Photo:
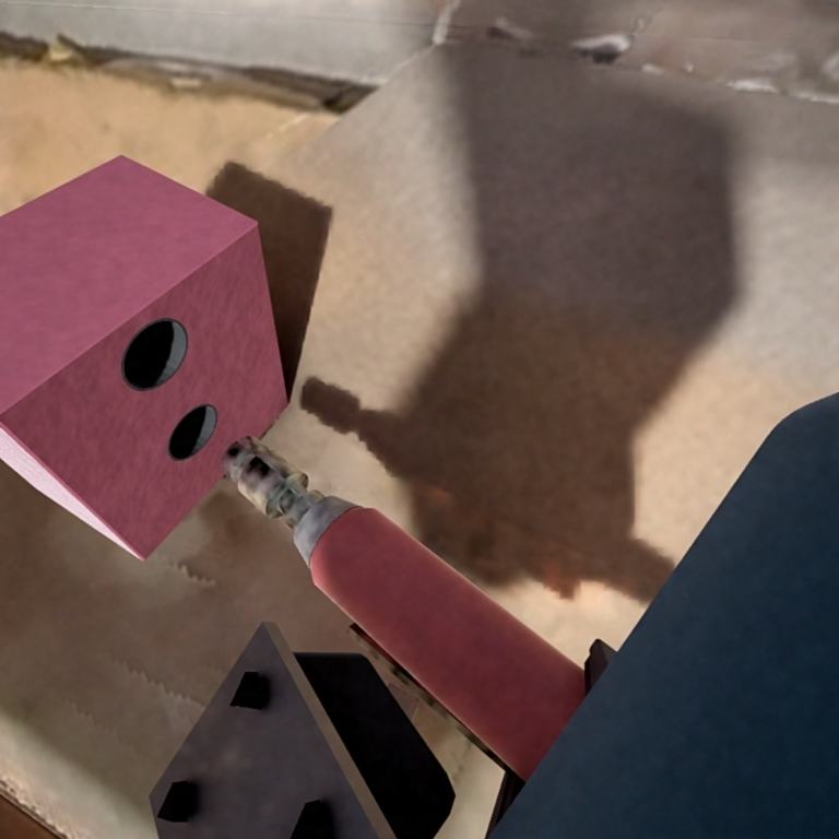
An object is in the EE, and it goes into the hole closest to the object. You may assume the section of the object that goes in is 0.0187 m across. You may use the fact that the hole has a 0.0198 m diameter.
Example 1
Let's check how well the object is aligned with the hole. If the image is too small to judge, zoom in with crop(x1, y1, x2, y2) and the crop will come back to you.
crop(110, 270, 450, 610)
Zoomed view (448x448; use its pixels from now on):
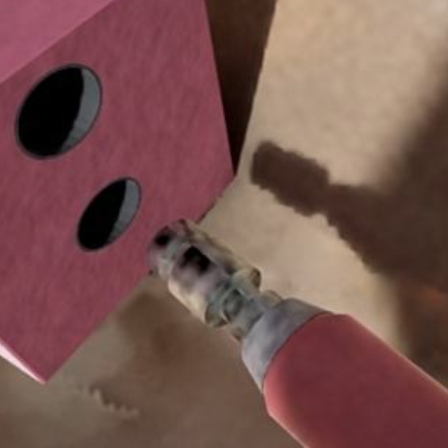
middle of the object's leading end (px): (169, 242)
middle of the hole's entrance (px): (110, 214)
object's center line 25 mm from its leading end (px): (237, 300)
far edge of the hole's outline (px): (127, 225)
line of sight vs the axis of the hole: 59°
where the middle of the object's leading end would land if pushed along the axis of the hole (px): (115, 209)
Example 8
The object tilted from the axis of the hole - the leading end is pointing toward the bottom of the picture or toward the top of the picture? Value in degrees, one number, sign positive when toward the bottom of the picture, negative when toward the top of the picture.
-8
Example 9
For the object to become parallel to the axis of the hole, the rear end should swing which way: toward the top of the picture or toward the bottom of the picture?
up
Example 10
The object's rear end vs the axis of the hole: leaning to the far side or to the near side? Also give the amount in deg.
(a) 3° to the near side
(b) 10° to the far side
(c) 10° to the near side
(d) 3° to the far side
c
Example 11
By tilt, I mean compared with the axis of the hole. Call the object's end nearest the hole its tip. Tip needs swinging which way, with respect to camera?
Toward the camera.
